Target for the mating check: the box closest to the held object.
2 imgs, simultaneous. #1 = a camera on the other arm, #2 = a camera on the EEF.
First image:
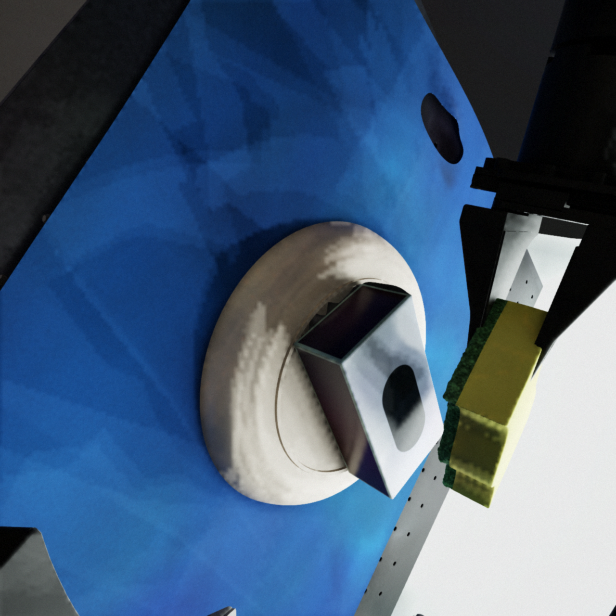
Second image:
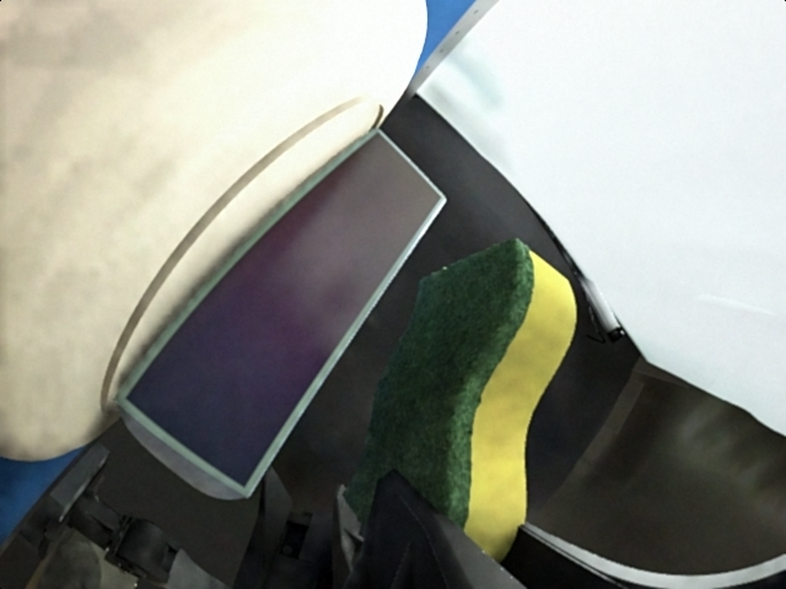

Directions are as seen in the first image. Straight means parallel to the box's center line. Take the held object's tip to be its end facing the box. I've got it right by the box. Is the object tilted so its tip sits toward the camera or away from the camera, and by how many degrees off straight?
Tip toward the camera, 15.2°
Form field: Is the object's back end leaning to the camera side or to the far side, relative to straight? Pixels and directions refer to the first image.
The back end leans 15.2° to the far side.
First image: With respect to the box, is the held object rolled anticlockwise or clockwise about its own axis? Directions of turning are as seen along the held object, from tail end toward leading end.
Anticlockwise
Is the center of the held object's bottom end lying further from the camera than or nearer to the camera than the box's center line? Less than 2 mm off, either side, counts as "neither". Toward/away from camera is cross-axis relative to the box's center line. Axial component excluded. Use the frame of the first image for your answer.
Further
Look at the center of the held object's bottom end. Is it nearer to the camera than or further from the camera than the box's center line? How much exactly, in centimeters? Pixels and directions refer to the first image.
Further, 0.74 cm
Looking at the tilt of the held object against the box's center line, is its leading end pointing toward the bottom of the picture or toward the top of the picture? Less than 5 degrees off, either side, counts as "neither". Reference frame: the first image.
neither
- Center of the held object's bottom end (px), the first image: (464, 395)
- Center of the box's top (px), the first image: (402, 403)
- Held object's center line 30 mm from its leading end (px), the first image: (520, 418)
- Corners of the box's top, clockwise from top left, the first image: (341, 363), (413, 293), (446, 432), (392, 501)
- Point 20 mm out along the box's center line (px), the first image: (431, 416)
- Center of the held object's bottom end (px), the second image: (414, 389)
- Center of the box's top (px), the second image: (329, 331)
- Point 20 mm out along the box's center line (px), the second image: (370, 365)
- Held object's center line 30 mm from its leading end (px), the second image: (481, 414)
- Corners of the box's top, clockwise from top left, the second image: (367, 253), (448, 198), (250, 502), (224, 452)
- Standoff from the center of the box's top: 3.02 cm
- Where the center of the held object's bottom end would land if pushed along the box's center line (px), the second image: (345, 332)
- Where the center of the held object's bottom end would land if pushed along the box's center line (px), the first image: (419, 378)
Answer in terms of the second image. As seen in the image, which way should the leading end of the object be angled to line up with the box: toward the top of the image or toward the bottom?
top
